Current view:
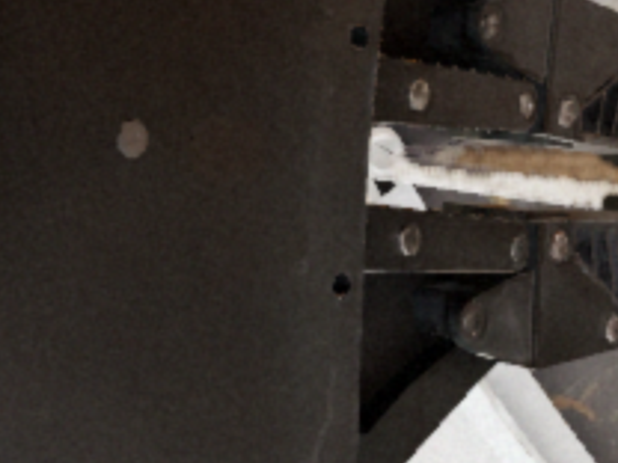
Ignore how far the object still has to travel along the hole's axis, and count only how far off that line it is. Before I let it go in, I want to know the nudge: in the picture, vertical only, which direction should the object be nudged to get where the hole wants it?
Up
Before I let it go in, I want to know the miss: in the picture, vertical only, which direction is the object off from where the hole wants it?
Down
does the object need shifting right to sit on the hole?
no
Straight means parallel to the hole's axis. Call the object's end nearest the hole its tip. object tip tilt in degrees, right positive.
-11
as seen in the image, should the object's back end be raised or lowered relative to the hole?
it should be lowered.
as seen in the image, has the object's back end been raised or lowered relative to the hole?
it's been raised.
